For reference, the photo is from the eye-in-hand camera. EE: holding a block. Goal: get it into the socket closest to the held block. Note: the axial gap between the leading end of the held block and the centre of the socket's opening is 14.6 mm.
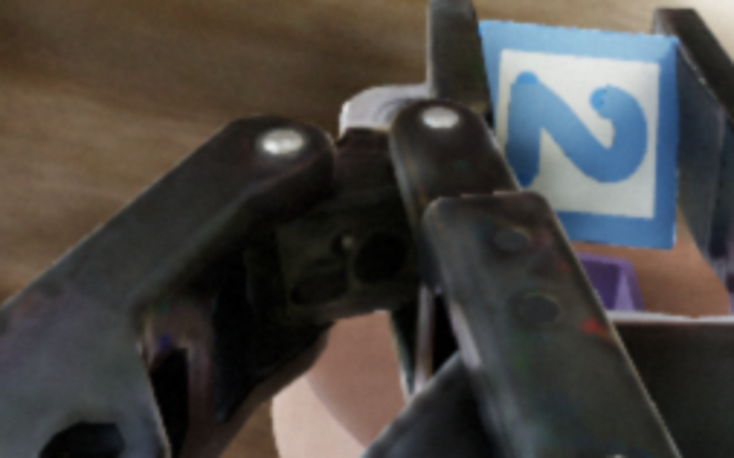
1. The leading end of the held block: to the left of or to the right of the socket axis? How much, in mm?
0.4 mm left
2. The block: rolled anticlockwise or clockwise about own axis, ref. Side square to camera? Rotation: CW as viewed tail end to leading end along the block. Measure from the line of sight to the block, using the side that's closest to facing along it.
anticlockwise
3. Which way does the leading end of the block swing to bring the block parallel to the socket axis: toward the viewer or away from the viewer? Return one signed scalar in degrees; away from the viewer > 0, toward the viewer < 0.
27
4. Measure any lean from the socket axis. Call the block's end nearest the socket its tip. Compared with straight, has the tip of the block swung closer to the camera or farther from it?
closer
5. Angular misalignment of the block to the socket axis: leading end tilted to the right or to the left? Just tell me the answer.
right
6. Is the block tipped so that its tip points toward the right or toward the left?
Its tip points toward the right.
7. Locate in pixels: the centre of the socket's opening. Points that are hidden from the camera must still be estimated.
(539, 313)
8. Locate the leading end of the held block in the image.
(553, 232)
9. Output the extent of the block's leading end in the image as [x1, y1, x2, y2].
[450, 215, 677, 252]
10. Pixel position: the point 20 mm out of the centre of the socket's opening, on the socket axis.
(561, 202)
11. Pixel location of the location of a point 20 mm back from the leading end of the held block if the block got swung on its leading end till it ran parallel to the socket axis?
(576, 116)
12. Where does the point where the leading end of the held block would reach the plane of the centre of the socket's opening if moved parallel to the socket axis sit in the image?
(537, 312)
